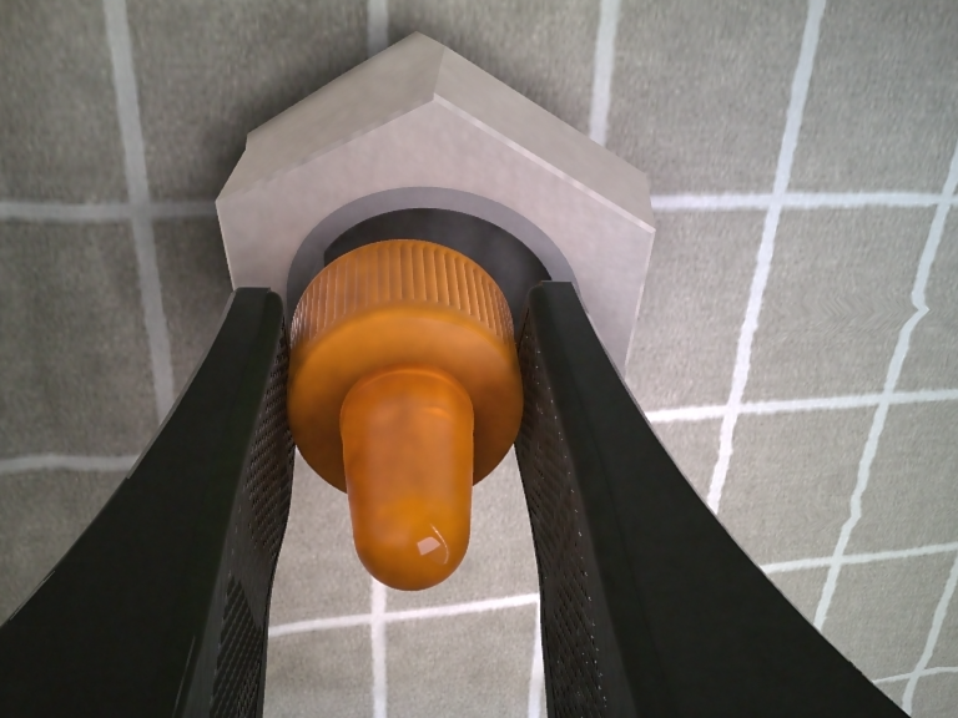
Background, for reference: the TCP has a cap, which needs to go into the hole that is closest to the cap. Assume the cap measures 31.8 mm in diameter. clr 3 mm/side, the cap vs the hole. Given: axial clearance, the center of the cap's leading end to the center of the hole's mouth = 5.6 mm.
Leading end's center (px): [403, 341]
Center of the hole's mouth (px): [434, 317]
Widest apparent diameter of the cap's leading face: 221 px
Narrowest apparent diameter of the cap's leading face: 194 px
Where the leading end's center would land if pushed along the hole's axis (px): [408, 317]
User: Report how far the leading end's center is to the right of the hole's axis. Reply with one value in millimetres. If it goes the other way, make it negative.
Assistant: -3.7
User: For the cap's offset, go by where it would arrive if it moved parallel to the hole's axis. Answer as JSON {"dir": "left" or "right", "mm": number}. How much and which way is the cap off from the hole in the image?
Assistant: {"dir": "left", "mm": 3.7}
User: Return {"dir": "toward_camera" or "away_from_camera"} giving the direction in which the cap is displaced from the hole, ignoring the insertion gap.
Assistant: {"dir": "away_from_camera"}
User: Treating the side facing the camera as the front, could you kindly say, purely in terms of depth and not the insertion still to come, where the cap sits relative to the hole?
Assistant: Behind it
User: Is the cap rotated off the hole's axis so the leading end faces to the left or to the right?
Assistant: Left
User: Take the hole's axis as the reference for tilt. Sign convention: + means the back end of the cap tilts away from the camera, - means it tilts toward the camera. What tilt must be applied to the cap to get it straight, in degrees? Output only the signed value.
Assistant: +14
